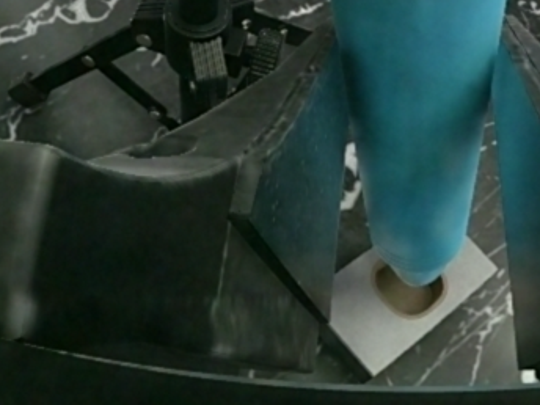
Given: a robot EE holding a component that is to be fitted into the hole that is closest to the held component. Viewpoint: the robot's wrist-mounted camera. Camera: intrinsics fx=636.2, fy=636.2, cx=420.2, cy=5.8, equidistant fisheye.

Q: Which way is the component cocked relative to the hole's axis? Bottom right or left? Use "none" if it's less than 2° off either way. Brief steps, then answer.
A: Bottom at (417, 267)
50 mm back along its center line: (418, 213)
If it were straight, that would be at (460, 216)
The difference has a component of 40.4 px left
At about 3.01 px/mm, that's 40.4 / 3.01 = 13.4 mm
Its tail end leans asin(13.4 / 50) = 16° that way, so its bottom points right
Answer: right

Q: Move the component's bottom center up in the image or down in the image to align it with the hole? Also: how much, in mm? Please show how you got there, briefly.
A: Bottom at (417, 267), hole at (409, 281)
Gap along the axis ≈ 10.0 mm
Pushed straight in, it lands at (410, 275)
Its miss has a component of 6.7 px up in the image
Scale that way ≈ 2.31 px/mm
Offset = 6.7 / 2.31 = 2.9 mm
Answer: down, 2.9 mm
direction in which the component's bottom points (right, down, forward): [-0.01, 0.69, 0.72]
